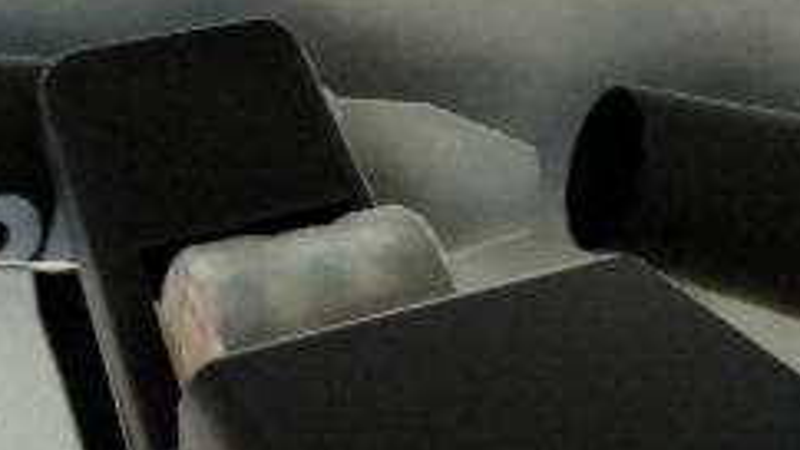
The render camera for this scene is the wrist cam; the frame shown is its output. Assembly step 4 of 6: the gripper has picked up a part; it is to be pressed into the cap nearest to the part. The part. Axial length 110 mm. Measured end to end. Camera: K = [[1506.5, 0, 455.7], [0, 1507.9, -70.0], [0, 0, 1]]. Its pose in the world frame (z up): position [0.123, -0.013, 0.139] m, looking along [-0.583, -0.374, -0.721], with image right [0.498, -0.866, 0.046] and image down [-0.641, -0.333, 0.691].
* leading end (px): (528, 189)
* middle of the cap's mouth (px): (603, 168)
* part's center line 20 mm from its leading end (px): (311, 178)
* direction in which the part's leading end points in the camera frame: [0.97, 0.09, 0.22]
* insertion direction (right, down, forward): [0.92, 0.26, 0.30]
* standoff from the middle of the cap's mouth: 4.3 mm
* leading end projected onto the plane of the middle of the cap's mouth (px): (569, 199)
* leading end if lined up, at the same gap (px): (560, 158)
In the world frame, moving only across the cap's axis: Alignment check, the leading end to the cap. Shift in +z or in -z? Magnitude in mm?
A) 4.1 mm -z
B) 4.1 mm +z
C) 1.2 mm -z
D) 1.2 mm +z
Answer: D
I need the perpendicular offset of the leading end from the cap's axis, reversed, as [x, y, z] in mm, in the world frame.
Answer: [6.5, 0.7, 1.2]
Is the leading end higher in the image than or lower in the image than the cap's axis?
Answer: lower
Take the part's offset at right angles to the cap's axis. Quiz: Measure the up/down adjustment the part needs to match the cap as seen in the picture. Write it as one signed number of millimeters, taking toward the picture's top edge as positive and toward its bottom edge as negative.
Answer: +3.4 mm
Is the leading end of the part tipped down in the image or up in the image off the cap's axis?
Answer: up
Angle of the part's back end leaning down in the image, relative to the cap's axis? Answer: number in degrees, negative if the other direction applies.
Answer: +10
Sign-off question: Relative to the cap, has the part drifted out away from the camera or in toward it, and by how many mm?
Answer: Out away from the camera, 5.7 mm
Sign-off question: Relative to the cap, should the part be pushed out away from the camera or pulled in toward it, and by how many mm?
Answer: In toward the camera, 5.7 mm
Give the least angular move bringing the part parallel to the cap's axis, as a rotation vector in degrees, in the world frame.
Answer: [-3, 0, -11]
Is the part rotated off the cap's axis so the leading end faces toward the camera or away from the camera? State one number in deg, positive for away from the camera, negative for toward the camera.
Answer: -6
